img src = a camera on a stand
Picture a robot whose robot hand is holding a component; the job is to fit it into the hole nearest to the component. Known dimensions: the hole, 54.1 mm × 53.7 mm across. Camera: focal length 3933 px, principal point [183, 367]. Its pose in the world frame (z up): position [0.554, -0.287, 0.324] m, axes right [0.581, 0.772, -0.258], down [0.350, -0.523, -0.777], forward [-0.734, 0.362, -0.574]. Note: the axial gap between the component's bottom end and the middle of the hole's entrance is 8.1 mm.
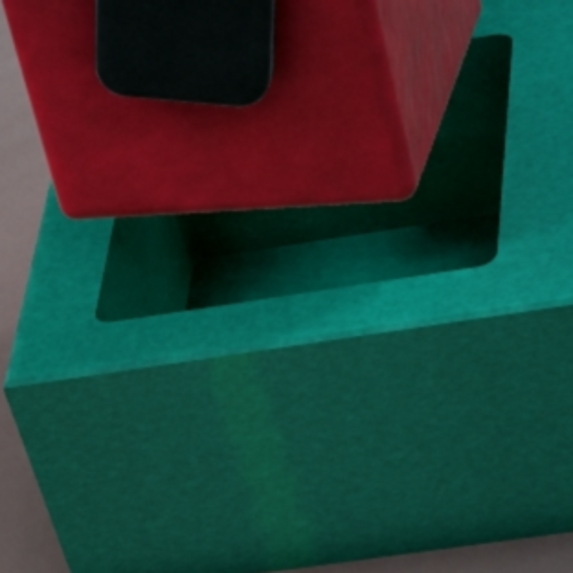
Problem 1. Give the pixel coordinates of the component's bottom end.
[278, 117]
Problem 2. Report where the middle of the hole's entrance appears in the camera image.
[309, 174]
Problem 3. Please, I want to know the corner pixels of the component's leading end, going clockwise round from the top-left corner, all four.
[153, 37], [485, 13], [415, 206], [61, 226]
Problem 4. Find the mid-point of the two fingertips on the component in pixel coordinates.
[214, 9]
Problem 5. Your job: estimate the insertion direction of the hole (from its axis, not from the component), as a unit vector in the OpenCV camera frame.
[0.26, 0.78, 0.57]
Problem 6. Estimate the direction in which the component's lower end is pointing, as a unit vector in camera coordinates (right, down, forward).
[0.22, 0.82, 0.53]
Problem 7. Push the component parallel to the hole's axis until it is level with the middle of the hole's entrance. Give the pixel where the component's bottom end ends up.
[292, 166]
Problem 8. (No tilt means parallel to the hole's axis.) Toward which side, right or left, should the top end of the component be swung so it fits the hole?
left
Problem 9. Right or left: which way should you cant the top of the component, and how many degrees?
Left, 3 degrees
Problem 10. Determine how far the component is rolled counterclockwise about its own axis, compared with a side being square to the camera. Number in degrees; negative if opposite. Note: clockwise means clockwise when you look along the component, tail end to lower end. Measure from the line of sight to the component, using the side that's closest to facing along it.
-20
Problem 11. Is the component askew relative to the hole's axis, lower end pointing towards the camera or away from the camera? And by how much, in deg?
towards, 3°
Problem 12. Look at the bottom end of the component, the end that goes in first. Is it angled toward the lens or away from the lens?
toward
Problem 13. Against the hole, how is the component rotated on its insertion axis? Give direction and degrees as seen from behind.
Clockwise 7°
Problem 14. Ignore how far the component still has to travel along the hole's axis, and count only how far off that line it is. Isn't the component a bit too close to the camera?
No
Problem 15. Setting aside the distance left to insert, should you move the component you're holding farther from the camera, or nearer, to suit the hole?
Nearer
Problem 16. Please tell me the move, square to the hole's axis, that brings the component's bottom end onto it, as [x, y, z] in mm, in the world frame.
[3.4, 0.2, 0.0]
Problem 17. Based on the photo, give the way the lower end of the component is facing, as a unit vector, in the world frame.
[0.02, -0.06, -1.00]
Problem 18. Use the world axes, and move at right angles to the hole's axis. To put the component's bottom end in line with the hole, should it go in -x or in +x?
+x
